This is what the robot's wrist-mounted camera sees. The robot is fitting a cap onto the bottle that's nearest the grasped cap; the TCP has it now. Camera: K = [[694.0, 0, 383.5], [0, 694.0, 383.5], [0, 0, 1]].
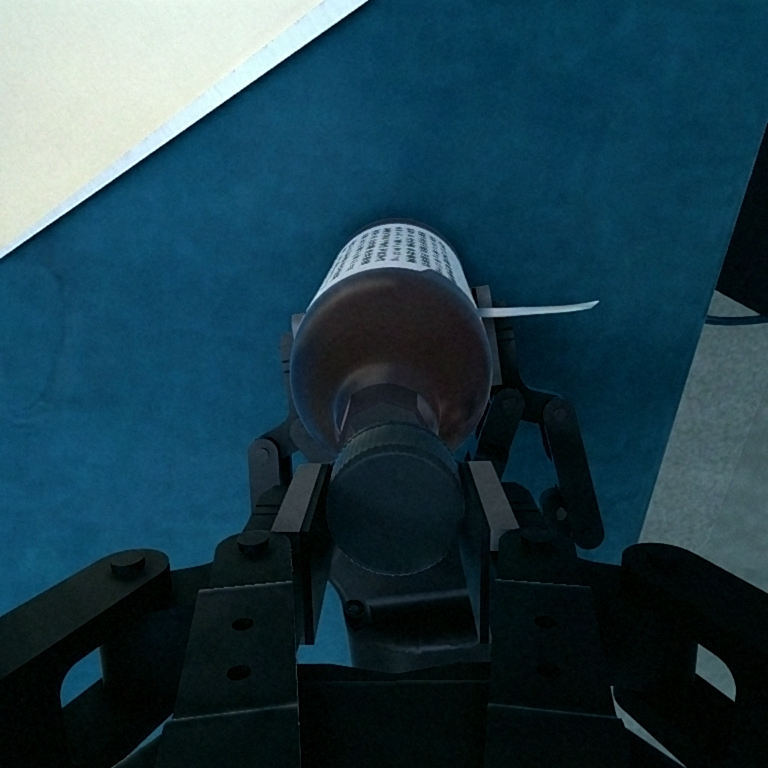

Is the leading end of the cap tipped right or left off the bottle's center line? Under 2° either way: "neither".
neither

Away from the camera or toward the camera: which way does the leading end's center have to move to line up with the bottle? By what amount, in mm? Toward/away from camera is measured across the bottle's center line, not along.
3.0 mm toward

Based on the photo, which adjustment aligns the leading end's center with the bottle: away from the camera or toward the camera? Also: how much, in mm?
3.0 mm toward

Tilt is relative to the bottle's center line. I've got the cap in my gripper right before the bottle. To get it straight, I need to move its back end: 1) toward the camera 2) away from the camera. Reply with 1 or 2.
2

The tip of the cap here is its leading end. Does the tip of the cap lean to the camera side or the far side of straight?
It leans to the far side, by 8°.
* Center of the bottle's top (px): (386, 441)
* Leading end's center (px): (395, 480)
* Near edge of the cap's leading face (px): (398, 419)
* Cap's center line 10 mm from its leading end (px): (395, 497)
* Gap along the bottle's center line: 14.6 mm
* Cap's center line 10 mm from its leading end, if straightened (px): (395, 502)
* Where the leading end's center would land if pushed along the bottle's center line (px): (396, 453)
